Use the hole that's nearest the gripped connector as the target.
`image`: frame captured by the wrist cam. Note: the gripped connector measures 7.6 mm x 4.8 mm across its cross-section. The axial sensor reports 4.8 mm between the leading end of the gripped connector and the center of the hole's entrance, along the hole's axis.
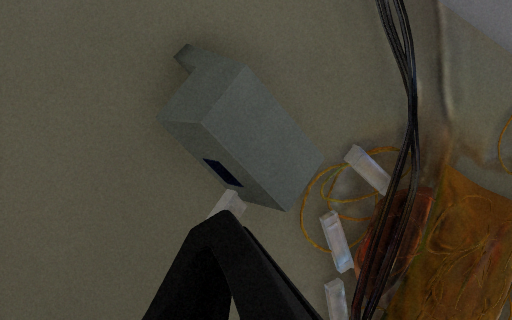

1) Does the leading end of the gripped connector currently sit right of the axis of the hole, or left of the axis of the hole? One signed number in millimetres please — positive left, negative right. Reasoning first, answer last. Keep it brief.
Leading end at (238, 196), hole at (223, 173)
Gap along the axis ≈ 4.8 mm
Pushed straight in, it lands at (247, 184)
Its miss has a component of 26.3 px right
Scale that way ≈ 3.12 px/mm
Offset = 26.3 / 3.12 = 8.4 mm
So: -8.4
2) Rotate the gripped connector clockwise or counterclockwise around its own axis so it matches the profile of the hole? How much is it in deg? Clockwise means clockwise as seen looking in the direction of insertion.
Counterclockwise, 3 deg
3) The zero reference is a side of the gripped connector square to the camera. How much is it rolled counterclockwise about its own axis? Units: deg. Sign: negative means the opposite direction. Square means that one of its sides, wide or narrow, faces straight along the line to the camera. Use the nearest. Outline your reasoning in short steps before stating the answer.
Across its leading end, its midline runs from (231, 189) to (245, 203)
Square to the camera, that would run from (228, 189) to (248, 203)
So it's rolled about 35° clockwise
So: -35
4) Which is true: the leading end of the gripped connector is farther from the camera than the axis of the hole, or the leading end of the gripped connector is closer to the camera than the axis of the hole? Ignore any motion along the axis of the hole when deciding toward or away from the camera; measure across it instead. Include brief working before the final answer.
Leading end at (238, 196), hole at (223, 173)
Gap along the axis ≈ 4.8 mm
Pushed straight in, it lands at (247, 184)
Its miss has a component of 4.8 px closer to the camera
Scale that way ≈ 0.83 px/mm
Offset = 4.8 / 0.83 = 5.8 mm
So: Closer
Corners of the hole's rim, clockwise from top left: (203, 159), (219, 162), (243, 186), (227, 183)
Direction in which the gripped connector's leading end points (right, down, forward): [0.54, -0.78, 0.32]
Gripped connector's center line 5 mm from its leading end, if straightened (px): (229, 209)
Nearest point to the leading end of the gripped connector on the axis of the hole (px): (214, 184)
